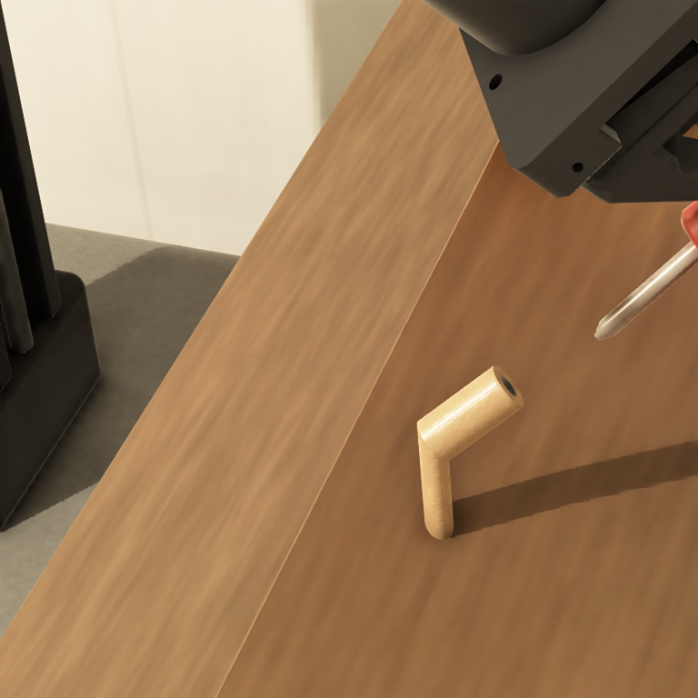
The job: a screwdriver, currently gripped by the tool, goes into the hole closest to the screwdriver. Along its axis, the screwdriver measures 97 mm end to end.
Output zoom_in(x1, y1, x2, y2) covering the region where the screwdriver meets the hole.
zoom_in(408, 230, 698, 520)
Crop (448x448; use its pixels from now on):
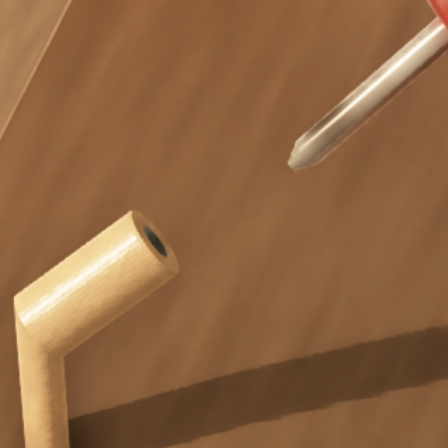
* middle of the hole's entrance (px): [155, 241]
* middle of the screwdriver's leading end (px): [290, 166]
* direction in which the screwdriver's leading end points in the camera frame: [-0.72, 0.62, 0.33]
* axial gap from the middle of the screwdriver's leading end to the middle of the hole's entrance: 23.9 mm
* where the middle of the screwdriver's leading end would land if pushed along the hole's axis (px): [172, 252]
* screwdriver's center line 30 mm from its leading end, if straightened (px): [443, 55]
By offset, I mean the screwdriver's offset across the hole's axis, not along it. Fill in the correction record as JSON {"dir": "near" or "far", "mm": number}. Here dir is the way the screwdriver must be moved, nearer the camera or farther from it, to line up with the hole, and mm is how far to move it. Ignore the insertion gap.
{"dir": "near", "mm": 4.8}
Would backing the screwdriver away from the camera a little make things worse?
Yes
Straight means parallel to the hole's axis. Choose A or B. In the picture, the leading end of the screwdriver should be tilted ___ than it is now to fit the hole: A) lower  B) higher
B
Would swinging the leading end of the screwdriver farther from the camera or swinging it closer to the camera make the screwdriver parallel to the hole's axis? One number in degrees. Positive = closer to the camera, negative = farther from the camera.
2
